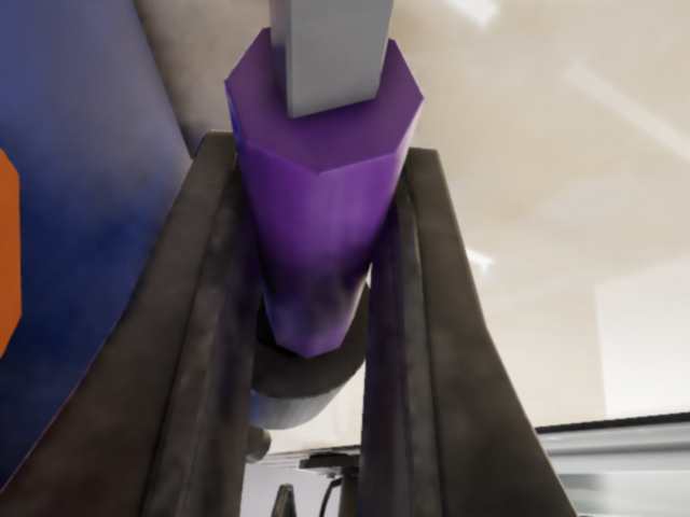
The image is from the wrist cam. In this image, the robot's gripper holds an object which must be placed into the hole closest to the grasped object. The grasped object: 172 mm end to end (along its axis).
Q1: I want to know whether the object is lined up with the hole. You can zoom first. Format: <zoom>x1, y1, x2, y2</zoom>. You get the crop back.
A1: <zoom>150, 110, 450, 410</zoom>
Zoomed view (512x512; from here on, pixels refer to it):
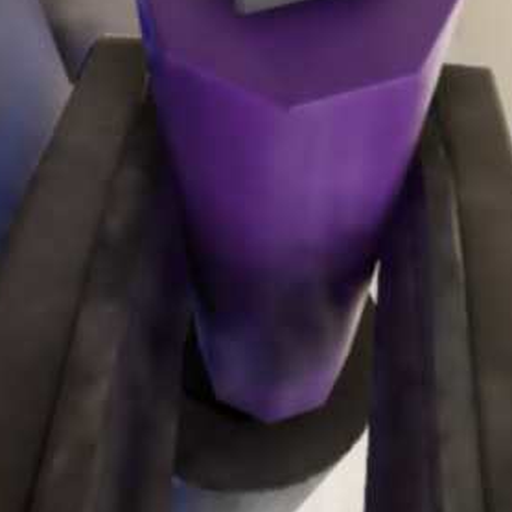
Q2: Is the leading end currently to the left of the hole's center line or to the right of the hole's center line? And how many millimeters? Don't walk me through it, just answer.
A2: 3.0 mm right
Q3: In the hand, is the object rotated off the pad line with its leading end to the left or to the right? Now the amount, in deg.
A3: 0°
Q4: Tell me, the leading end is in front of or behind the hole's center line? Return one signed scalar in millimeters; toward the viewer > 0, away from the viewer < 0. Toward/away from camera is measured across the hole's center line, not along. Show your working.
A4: Leading end at (273, 351), hole at (246, 344)
Gap along the axis ≈ 4.3 mm
Pushed straight in, it lands at (268, 364)
Its miss has a component of 11.0 px toward the viewer
Scale that way ≈ 8.89 px/mm
Offset = 11.0 / 8.89 = 1.2 mm
Final answer: +1.2
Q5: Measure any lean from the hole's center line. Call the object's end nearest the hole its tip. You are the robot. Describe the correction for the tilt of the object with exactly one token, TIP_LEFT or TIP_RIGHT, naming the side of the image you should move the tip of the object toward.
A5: TIP_LEFT
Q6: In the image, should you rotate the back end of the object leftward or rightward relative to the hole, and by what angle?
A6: Rightward, 5°
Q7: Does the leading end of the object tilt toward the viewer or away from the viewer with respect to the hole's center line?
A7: Away
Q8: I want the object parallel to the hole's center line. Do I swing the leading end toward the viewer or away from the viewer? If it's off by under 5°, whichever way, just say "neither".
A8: neither
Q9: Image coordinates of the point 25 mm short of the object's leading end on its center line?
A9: (280, 259)
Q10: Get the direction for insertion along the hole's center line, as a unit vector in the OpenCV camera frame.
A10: [-0.18, 0.41, 0.89]
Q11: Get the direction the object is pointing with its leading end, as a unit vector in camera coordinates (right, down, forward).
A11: [-0.08, 0.38, 0.92]
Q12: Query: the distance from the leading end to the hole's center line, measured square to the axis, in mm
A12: 3.2
